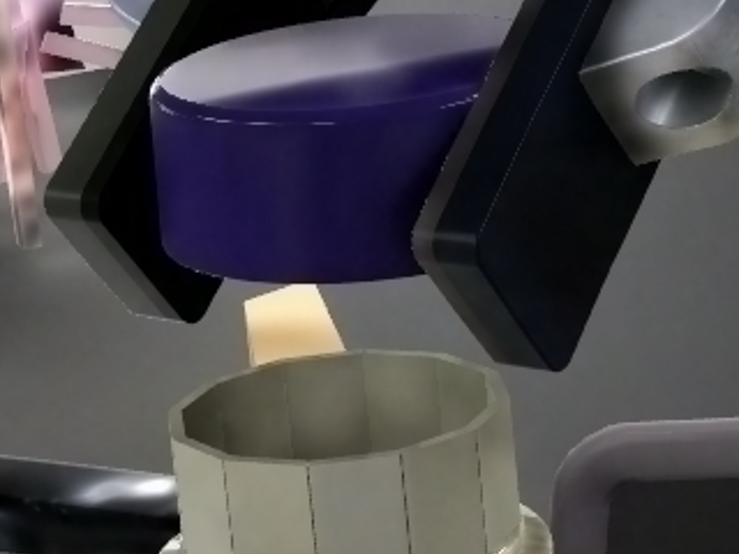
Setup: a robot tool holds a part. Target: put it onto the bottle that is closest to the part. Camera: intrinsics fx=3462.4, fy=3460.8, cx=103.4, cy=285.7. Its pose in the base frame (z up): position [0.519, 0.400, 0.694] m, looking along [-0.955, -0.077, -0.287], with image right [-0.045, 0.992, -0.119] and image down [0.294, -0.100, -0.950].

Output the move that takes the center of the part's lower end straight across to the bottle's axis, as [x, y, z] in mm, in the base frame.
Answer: [-2.0, -4.8, 0.0]
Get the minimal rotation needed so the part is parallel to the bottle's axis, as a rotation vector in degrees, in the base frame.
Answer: [0, 0, 0]
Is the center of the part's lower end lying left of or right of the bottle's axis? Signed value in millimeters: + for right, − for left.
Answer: 5
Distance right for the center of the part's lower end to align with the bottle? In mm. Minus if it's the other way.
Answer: -5
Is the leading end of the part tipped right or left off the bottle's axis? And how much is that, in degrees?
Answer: right, 0.3°
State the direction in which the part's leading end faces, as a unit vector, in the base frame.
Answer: [0.00, 0.00, -1.00]
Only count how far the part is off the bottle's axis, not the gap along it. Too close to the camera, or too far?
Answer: Too close.
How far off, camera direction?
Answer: 2 mm too close to the camera.
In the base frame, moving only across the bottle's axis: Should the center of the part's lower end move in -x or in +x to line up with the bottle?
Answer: -x
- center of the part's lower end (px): [367, 225]
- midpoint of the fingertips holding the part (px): [288, 300]
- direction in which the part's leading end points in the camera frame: [0.12, 0.95, 0.29]
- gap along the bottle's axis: 19 mm
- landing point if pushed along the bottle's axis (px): [385, 405]
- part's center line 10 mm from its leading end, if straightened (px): [357, 128]
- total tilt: 0.3°
